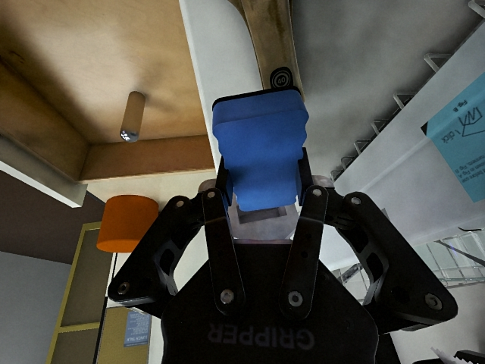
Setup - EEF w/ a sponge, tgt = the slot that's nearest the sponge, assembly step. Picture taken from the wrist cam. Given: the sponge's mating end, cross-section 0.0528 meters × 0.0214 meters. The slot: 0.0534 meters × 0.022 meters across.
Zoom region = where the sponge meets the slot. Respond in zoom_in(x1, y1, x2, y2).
zoom_in(200, 80, 400, 280)
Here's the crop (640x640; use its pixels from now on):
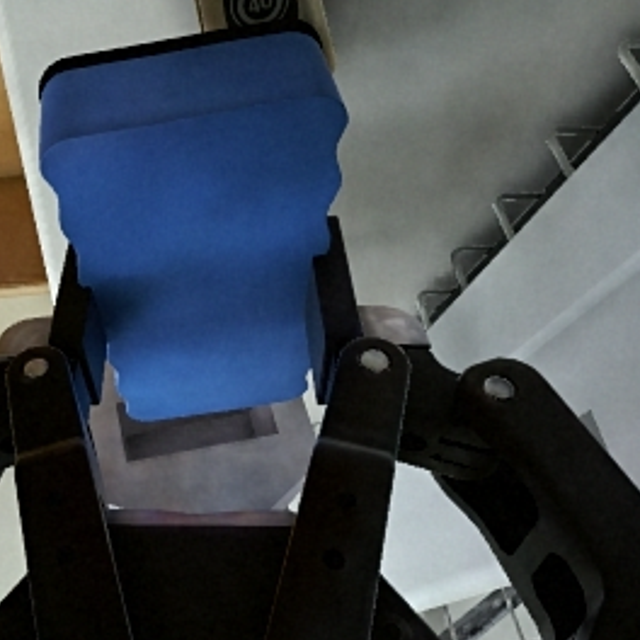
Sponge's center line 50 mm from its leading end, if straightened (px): (230, 292)
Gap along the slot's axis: 0.0348 m

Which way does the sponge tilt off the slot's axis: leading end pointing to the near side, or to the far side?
Near side
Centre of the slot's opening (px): (196, 417)
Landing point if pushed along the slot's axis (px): (205, 422)

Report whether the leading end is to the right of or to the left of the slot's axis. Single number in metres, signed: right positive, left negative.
+0.0035

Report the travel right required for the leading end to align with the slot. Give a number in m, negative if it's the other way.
-0.0035

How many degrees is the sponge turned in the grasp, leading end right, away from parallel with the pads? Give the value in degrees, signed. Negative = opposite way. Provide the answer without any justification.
0

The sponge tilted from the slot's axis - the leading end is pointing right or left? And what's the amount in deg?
Right, 8°

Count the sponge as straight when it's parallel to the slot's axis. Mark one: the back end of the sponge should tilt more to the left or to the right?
right

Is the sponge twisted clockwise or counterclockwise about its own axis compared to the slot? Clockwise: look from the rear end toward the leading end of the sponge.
Clockwise

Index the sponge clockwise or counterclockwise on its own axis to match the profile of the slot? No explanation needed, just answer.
Counterclockwise
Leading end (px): (213, 380)
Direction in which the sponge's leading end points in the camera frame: [0.15, 0.55, 0.82]
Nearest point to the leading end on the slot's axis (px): (202, 375)
